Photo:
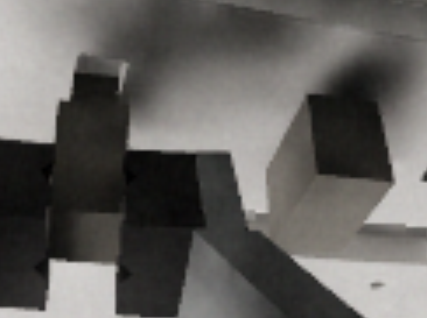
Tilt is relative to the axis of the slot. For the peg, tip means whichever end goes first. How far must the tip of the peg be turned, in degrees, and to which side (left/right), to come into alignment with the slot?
2.7 degrees, right

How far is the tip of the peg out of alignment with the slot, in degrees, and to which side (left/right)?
2.7 degrees, left

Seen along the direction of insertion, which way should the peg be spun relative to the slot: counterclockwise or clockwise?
It should be spun clockwise.

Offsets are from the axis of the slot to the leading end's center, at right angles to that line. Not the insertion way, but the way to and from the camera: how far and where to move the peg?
1.7 mm closer to the camera

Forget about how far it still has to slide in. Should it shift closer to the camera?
Yes

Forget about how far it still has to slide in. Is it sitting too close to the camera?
No

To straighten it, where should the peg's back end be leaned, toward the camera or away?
It should be leaned away from the camera.

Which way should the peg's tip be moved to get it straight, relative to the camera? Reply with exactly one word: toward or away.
toward

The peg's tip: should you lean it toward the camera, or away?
toward
